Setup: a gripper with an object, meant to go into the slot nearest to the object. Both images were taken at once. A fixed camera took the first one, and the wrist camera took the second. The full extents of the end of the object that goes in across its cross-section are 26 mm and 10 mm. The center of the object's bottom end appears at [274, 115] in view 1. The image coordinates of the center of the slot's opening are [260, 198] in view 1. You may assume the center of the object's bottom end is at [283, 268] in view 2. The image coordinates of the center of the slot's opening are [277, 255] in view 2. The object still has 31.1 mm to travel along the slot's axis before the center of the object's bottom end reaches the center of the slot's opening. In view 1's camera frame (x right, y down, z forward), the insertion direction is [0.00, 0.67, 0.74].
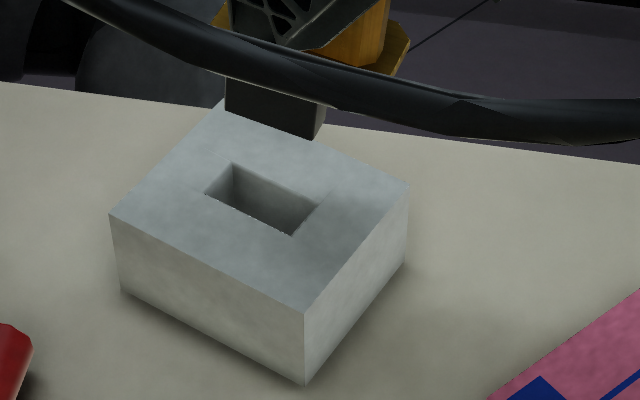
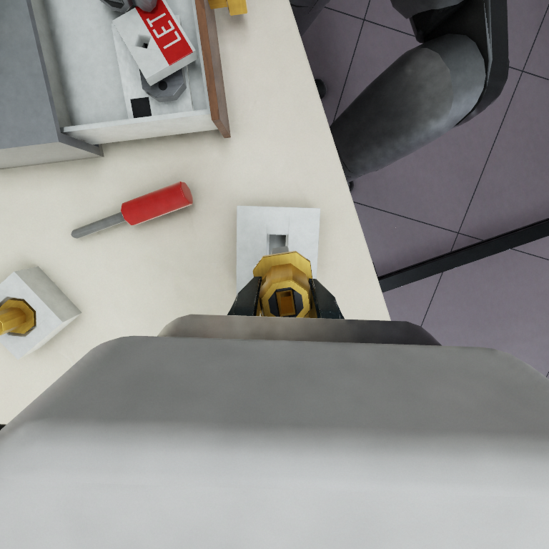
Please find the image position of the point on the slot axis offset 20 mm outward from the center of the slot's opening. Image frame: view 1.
[258, 148]
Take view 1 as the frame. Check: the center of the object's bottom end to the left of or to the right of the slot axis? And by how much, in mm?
5 mm right
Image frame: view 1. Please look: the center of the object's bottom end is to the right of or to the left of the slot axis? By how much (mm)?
5 mm right
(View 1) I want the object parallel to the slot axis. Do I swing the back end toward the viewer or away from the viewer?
Away
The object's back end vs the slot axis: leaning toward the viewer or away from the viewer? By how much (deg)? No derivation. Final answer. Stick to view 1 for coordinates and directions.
3° toward
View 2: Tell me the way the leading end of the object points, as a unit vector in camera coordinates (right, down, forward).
[0.01, -0.28, 0.96]
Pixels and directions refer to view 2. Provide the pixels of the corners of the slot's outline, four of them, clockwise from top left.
[267, 233], [288, 234], [286, 277], [266, 276]
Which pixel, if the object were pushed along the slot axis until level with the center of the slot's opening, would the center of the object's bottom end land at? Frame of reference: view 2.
[282, 260]
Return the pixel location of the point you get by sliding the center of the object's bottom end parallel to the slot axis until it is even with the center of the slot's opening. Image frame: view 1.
[276, 194]
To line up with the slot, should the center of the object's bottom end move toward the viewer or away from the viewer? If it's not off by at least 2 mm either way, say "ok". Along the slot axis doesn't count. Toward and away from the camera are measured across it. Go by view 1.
ok
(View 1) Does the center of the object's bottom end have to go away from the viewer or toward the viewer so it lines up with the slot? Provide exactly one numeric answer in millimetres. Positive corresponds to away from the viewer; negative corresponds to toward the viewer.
-1
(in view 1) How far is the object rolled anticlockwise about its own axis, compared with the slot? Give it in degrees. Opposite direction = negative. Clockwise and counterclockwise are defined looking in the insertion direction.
11
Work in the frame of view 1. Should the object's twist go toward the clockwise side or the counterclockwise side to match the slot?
clockwise
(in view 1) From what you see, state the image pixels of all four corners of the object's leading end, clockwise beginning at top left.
[237, 88], [326, 119], [312, 144], [222, 112]
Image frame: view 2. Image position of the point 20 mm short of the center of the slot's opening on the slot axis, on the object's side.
[277, 260]
